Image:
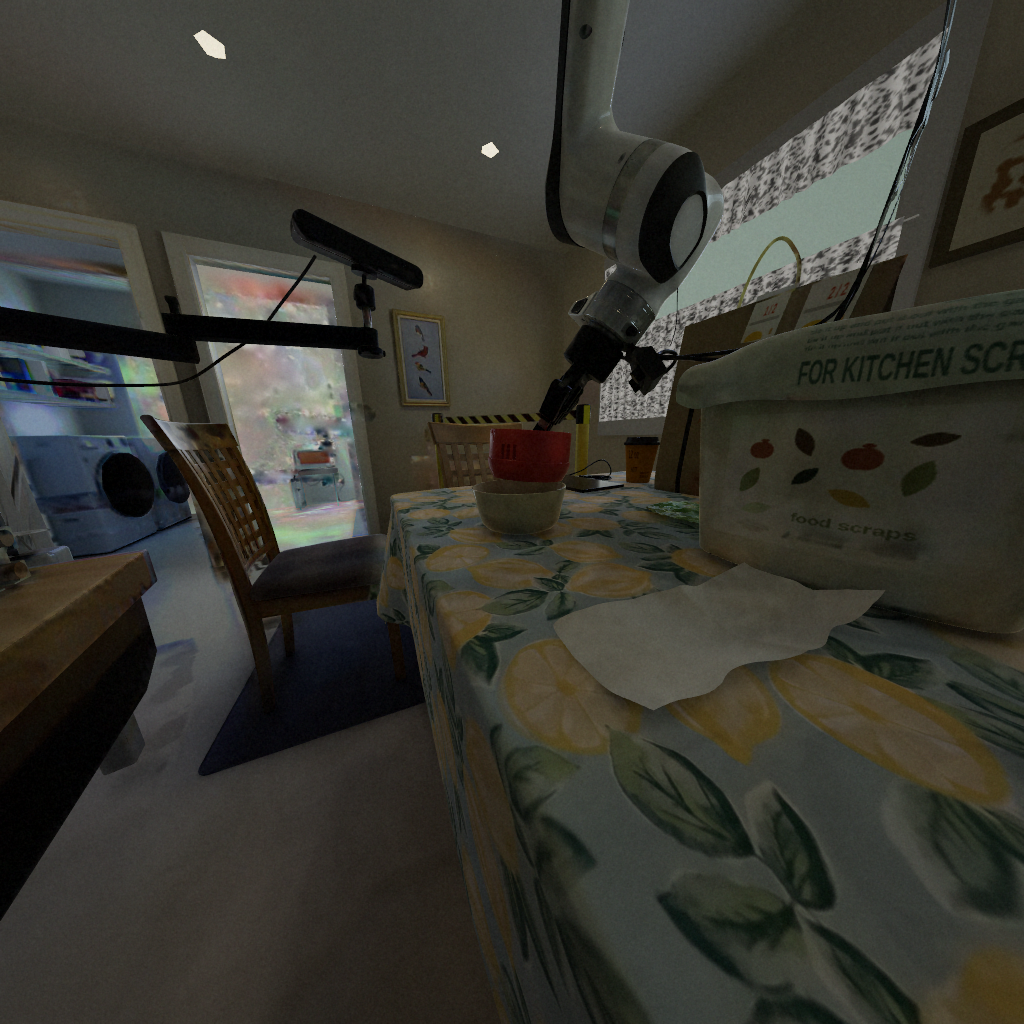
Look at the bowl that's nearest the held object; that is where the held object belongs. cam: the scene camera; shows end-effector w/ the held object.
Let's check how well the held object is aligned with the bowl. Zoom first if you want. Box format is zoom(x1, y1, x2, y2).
zoom(440, 360, 640, 560)
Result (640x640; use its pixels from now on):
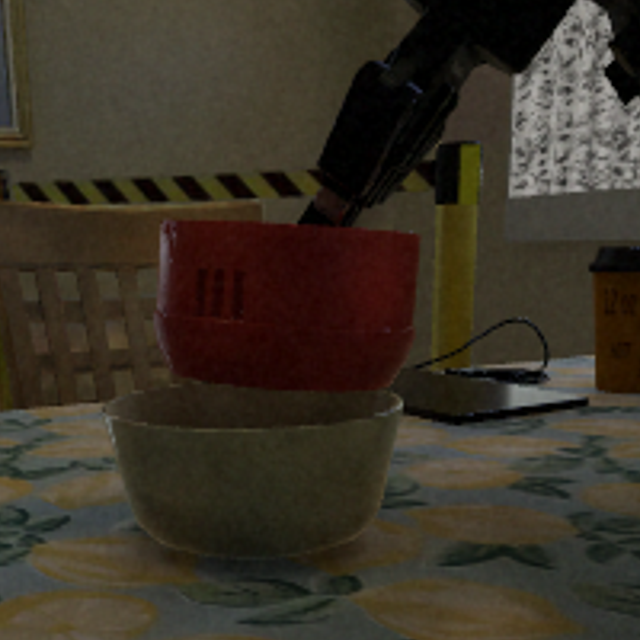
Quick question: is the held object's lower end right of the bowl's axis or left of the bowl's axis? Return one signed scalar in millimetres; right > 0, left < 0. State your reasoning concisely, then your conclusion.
Leading end at (278,376), bowl at (251,401)
Gap along the axis ≈ 12.2 mm
Pushed straight in, it lands at (279,401)
Its miss has a component of 27.4 px right
Scale that way ≈ 2.06 px/mm
Offset = 27.4 / 2.06 = 13.3 mm
Answer: 13.3
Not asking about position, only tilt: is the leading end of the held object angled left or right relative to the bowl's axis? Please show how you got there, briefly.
Leading end at (278,376)
50 mm back along its center line: (286,270)
If it were straight, that would be at (277,270)
The difference has a component of 9.6 px right
At about 2.14 px/mm, that's 9.6 / 2.14 = 4.5 mm
Its upper end leans asin(4.5 / 50) = 5° that way, so its leading end points left
Answer: Left
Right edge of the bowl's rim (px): (397,398)
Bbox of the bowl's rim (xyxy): [107, 381, 397, 429]
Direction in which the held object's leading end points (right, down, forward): [-0.06, 0.97, 0.23]
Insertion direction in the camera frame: [0.03, 0.97, 0.25]
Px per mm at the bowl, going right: 2.1
